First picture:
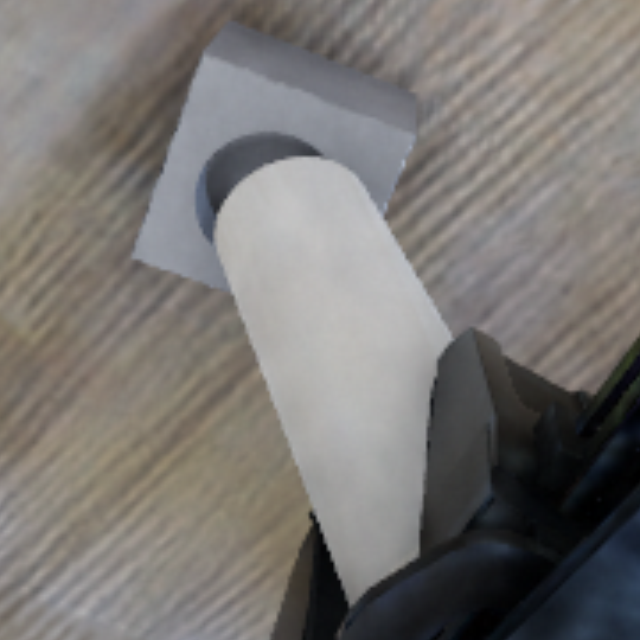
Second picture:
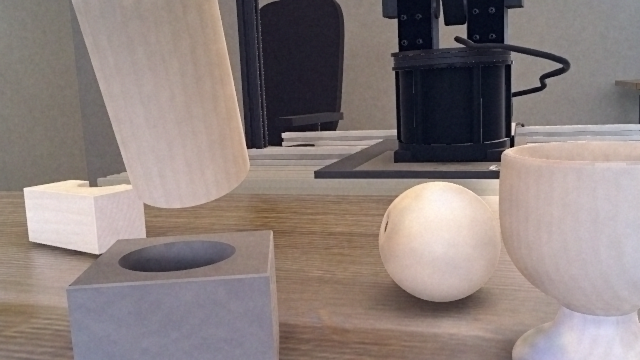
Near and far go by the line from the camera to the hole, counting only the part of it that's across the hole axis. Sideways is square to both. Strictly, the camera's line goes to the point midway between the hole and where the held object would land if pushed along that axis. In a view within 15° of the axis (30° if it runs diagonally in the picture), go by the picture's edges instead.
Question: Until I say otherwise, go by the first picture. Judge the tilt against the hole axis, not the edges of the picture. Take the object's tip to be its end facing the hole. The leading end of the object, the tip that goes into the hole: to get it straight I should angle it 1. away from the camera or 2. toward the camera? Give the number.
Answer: 1
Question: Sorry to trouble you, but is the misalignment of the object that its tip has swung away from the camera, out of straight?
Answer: No
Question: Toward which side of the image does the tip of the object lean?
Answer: Left
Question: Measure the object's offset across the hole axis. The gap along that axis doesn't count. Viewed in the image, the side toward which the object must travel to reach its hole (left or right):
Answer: Left
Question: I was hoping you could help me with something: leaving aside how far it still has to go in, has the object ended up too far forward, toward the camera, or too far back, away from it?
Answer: forward
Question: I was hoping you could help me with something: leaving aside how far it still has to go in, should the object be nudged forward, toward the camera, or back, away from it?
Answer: back
